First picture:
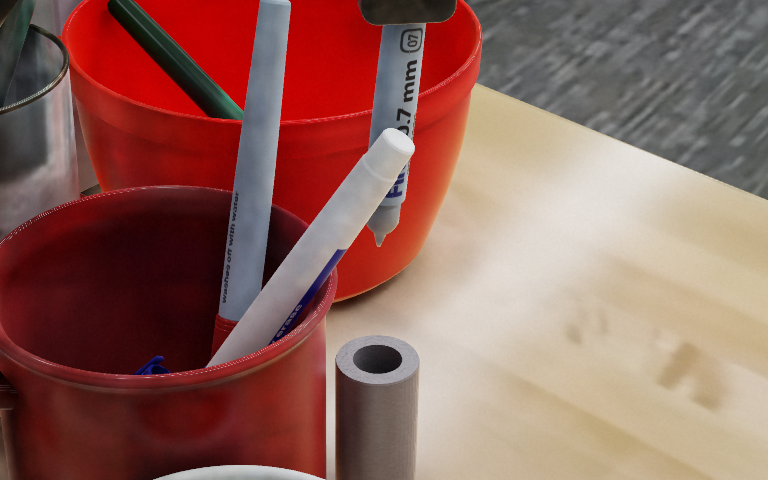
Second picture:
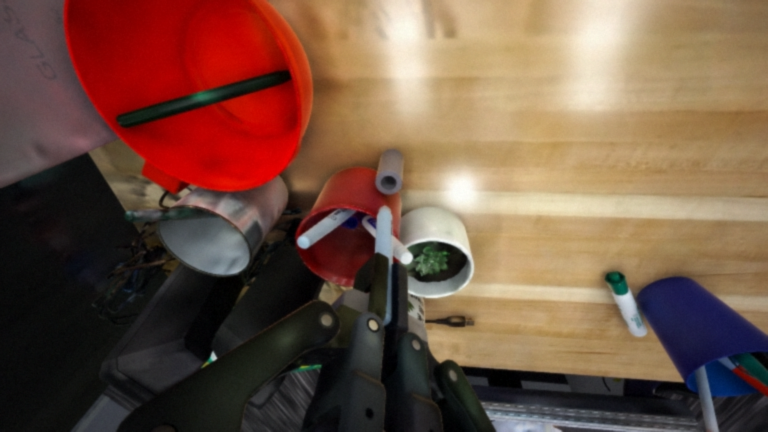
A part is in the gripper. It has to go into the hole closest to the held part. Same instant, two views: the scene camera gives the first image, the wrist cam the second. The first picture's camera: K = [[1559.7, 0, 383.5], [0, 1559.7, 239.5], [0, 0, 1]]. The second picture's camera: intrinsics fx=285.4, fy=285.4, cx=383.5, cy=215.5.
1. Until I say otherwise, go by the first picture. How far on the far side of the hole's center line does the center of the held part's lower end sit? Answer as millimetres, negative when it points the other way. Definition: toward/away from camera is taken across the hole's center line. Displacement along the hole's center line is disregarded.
0
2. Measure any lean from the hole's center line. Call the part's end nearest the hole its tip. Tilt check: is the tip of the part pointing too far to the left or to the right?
left
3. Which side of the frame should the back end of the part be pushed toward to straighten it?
Left
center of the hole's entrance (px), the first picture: [377, 359]
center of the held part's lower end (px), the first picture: [378, 245]
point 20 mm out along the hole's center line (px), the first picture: [378, 295]
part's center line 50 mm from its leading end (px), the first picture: [399, 68]
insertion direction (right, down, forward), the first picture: [-0.02, 0.85, 0.52]
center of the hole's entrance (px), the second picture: [388, 182]
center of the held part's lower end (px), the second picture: [384, 205]
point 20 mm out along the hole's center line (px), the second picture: [386, 195]
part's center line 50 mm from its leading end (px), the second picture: [383, 249]
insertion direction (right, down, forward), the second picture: [0.08, -0.57, 0.82]
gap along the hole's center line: 35 mm
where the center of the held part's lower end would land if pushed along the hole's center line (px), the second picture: [388, 183]
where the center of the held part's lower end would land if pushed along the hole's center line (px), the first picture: [376, 358]
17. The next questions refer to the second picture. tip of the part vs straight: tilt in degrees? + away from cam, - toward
+3°
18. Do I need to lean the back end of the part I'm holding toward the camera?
No.
